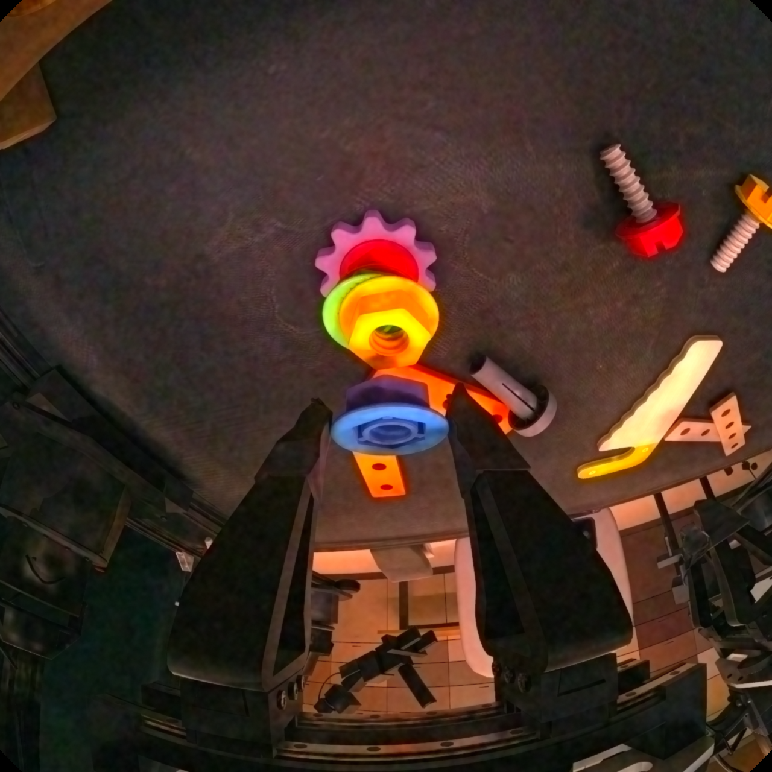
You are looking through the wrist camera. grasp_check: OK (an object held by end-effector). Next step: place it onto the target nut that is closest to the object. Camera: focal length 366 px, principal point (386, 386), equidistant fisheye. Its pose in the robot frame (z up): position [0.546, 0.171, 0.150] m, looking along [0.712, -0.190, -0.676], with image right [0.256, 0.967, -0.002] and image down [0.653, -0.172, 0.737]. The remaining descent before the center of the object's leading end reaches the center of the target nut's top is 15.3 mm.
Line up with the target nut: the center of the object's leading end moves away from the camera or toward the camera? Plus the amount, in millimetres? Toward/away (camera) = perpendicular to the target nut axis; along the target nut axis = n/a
toward, 9.6 mm

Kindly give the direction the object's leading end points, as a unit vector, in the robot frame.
[-0.20, 0.02, -0.98]

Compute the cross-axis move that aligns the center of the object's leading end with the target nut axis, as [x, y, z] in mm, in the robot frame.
[-9.3, 2.5, 0.0]

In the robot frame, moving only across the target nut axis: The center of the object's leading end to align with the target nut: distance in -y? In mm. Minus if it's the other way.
-2.5

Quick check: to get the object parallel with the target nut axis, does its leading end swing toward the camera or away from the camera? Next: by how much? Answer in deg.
away, 11 degrees

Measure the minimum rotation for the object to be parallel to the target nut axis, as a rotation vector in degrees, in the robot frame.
[-1, -11, 0]
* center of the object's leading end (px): (388, 397)
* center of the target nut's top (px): (388, 341)
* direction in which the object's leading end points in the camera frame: [-0.03, -0.85, 0.52]
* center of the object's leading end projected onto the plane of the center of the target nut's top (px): (388, 363)
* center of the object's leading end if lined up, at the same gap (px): (388, 375)
